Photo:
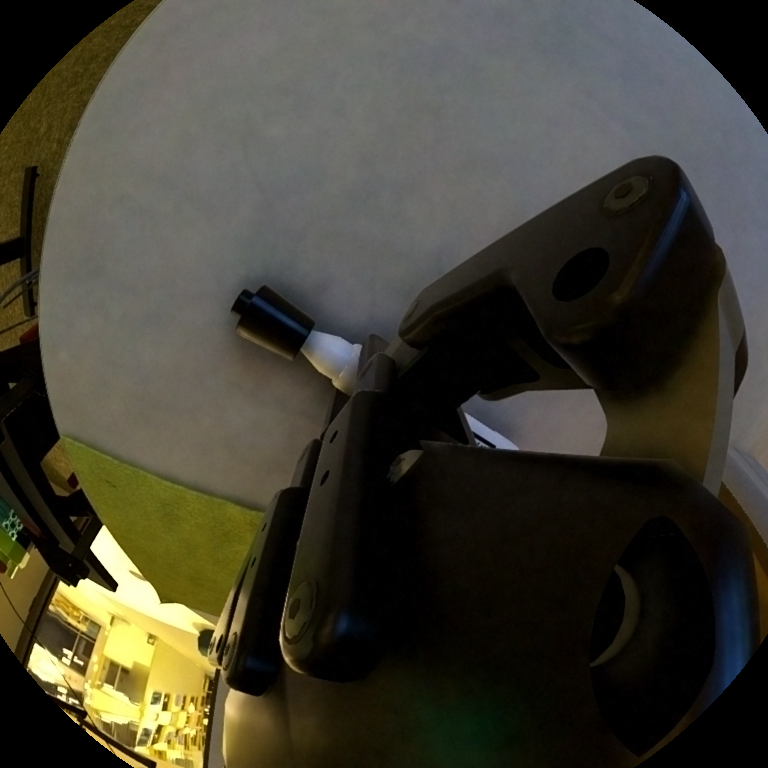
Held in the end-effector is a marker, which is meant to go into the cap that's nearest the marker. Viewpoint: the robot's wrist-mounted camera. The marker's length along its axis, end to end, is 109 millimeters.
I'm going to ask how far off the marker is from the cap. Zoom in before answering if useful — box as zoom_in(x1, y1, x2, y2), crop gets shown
zoom_in(270, 300, 370, 400)
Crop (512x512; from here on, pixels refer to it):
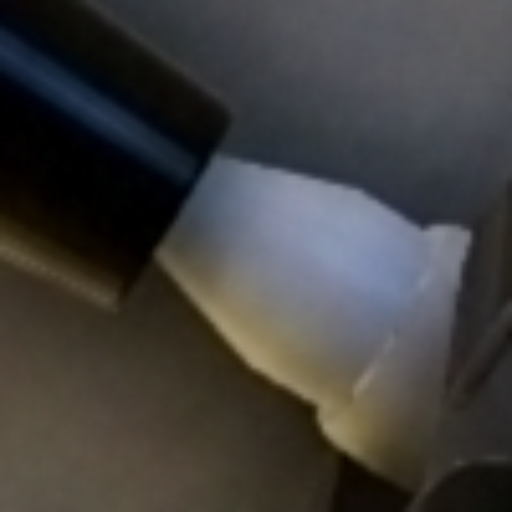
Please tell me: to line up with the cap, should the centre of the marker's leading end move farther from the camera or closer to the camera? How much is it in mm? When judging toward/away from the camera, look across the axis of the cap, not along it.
Can't tell exactly from this view: somewhere between 13.0 mm closer and 15.0 mm farther. A closer look or another angle would help.
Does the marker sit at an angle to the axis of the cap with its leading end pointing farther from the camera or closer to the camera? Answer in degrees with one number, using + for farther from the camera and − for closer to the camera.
0.5
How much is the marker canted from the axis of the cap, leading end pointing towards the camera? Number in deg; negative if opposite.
-0.5
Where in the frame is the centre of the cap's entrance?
(174, 210)
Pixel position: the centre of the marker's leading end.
(182, 203)
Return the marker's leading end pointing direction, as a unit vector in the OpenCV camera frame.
[-0.81, -0.49, -0.33]
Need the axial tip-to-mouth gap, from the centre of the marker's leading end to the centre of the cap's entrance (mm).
0.3 mm
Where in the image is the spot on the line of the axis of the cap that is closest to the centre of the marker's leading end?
(177, 212)
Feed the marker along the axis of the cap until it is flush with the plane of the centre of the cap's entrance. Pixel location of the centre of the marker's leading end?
(179, 201)
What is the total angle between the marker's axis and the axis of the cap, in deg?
0.5 degrees
